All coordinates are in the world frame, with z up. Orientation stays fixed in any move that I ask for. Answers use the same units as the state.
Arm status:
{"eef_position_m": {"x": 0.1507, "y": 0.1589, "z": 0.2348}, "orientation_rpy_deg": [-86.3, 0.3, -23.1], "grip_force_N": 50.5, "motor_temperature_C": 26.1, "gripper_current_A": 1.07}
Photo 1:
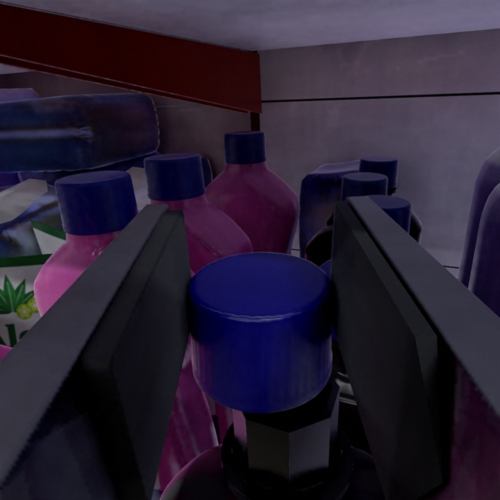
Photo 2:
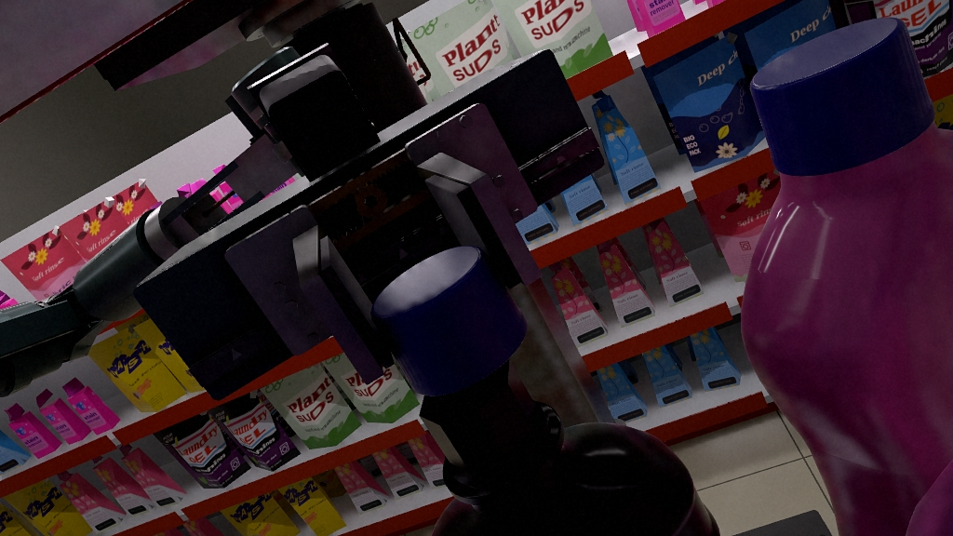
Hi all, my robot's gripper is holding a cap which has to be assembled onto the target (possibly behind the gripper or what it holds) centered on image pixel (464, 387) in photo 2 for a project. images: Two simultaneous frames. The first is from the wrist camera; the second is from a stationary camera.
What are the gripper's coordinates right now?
{"x": 0.1507, "y": 0.1589, "z": 0.2348}
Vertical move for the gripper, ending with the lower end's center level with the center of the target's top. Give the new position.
{"x": 0.1507, "y": 0.1589, "z": 0.2276}
